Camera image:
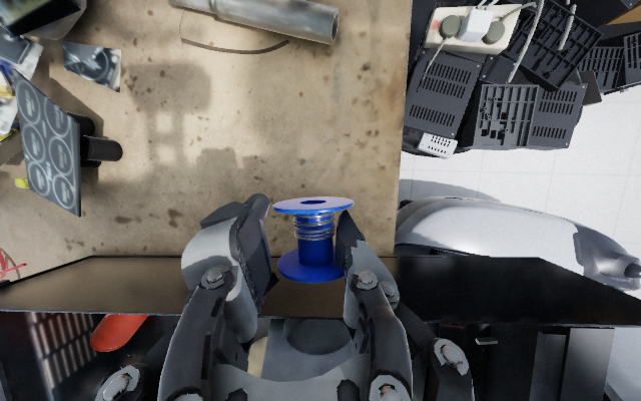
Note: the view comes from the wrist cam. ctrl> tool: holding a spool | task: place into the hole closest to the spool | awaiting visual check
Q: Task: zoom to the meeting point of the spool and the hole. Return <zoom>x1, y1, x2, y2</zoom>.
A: <zoom>130, 71, 460, 401</zoom>
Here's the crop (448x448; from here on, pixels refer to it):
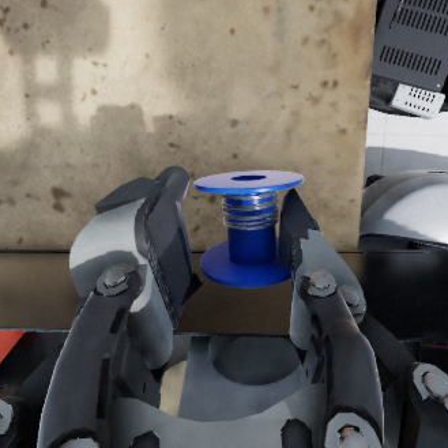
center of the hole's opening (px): (257, 340)
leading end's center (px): (253, 258)
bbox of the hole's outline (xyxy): [208, 309, 305, 385]
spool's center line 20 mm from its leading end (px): (250, 217)
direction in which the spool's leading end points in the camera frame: [0.05, 0.99, 0.15]
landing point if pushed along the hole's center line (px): (257, 354)
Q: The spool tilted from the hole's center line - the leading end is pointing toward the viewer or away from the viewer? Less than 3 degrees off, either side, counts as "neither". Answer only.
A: neither
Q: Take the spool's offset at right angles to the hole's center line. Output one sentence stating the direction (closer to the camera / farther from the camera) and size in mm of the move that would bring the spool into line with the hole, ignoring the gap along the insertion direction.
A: Move it 9 mm farther from the camera.
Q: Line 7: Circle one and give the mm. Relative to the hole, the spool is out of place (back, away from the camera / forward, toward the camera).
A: Forward, toward the camera, 9 mm
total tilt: 1 degree
